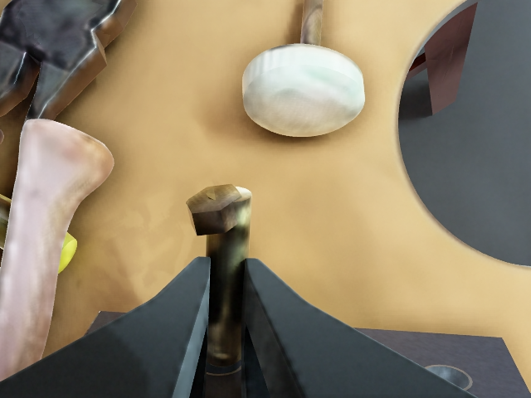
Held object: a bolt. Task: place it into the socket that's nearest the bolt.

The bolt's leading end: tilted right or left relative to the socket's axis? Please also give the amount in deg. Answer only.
left, 1°
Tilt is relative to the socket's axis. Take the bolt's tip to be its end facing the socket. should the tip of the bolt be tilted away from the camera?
no
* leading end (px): (222, 358)
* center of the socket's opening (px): (218, 362)
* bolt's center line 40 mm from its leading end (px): (225, 193)
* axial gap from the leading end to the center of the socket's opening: 1.0 mm
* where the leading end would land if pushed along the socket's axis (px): (222, 362)
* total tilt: 5°
